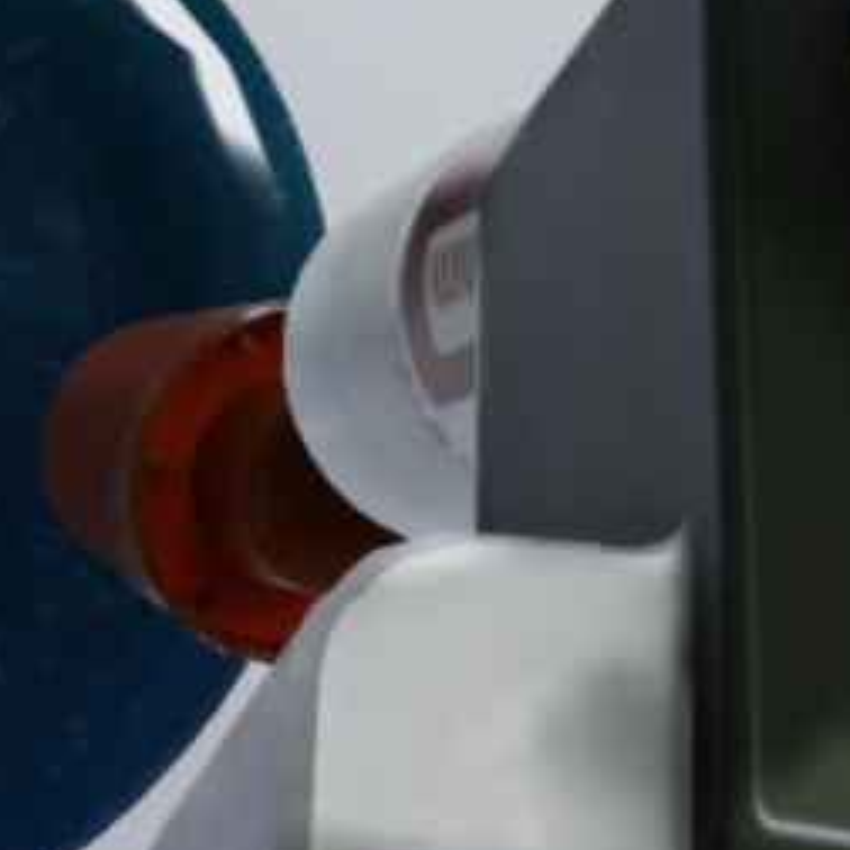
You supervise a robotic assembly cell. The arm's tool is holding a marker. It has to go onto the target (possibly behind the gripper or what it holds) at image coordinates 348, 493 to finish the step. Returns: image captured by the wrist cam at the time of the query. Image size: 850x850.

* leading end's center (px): x=464, y=361
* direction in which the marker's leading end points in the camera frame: [-0.45, 0.20, 0.87]
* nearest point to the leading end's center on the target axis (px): x=432, y=514
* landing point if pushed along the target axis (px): x=379, y=347
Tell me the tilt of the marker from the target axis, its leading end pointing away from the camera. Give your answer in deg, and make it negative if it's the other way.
6.4
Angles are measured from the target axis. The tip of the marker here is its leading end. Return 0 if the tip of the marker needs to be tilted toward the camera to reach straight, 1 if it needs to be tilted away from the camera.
0
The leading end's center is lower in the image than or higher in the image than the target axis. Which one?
higher
